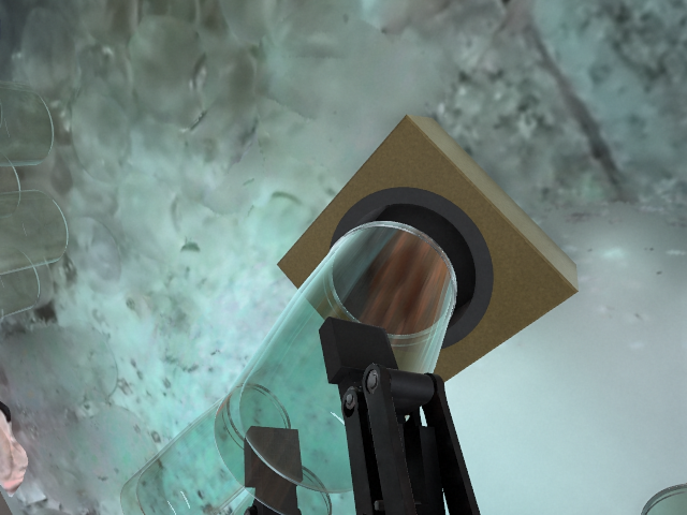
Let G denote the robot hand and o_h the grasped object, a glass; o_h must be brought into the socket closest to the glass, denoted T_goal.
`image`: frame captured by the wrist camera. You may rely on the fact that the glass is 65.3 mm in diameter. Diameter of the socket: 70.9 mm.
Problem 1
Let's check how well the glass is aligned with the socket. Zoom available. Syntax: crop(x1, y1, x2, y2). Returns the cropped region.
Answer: crop(130, 110, 510, 490)
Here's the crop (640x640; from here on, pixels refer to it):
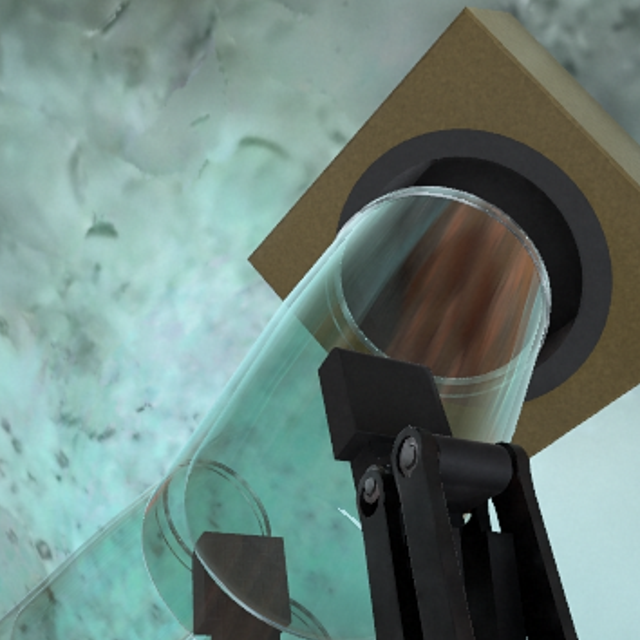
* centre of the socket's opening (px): x=461, y=273
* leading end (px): x=437, y=289
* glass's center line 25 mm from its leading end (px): x=413, y=333
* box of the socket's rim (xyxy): [356, 156, 582, 383]
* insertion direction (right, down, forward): [0.44, -0.24, 0.87]
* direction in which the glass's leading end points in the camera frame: [0.34, -0.41, 0.85]
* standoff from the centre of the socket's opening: 11.2 mm
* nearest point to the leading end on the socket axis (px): x=449, y=284
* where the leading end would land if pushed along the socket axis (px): x=450, y=278

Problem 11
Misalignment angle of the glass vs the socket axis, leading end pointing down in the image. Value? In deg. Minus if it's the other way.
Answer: -10

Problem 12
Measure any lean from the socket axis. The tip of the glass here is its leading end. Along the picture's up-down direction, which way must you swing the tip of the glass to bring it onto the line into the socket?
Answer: Downward

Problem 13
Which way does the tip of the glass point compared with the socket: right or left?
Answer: Left

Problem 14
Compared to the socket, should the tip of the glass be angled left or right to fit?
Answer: Right.

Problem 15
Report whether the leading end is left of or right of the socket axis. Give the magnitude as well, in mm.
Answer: 3.4 mm left

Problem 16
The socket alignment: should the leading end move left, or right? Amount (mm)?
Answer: 3.4 mm right

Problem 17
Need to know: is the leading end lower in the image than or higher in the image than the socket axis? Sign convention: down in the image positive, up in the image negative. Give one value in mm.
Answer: 2.0

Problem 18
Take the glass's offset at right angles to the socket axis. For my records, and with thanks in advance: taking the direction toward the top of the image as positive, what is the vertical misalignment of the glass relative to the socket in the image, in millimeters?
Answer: -2.0 mm
